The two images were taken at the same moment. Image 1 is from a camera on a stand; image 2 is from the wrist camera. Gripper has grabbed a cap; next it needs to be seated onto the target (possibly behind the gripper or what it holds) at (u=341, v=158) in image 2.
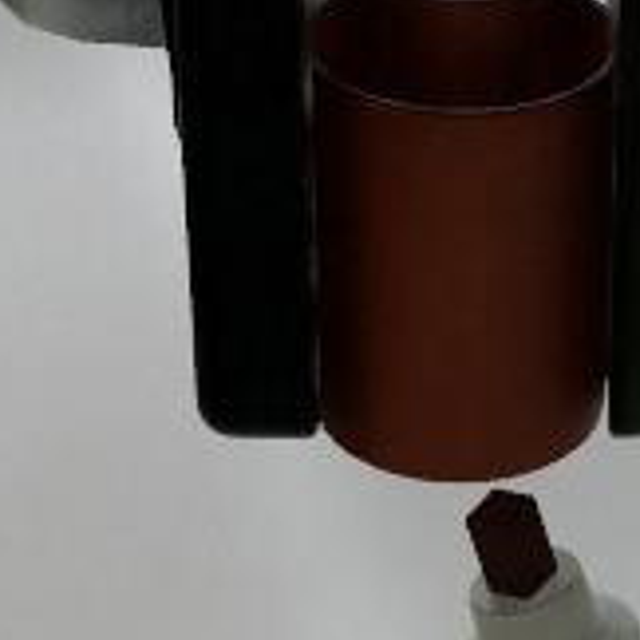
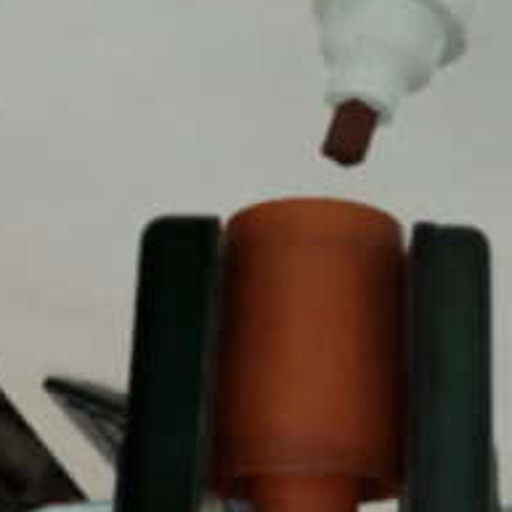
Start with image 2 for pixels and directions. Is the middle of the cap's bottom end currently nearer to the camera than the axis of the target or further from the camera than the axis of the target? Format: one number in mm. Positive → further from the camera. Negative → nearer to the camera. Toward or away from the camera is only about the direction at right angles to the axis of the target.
+0.4
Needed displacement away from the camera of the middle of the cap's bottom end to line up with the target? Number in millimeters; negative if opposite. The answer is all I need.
-0.4
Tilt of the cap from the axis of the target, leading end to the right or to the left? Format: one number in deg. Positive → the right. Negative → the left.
-16
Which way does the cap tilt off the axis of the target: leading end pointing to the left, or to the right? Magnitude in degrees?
16 deg left
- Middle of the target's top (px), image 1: [498, 505]
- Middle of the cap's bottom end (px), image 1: [459, 402]
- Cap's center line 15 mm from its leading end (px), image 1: [461, 195]
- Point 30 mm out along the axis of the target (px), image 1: [363, 104]
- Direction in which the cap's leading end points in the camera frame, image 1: [-0.04, 0.87, 0.49]
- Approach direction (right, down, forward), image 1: [0.24, 0.85, 0.47]
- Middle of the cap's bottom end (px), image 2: [314, 230]
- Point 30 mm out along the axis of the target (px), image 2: [245, 433]
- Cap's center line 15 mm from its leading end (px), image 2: [310, 376]
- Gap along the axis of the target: 8.5 mm
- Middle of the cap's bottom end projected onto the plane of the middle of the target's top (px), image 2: [339, 159]
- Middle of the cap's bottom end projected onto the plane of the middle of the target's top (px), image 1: [495, 509]
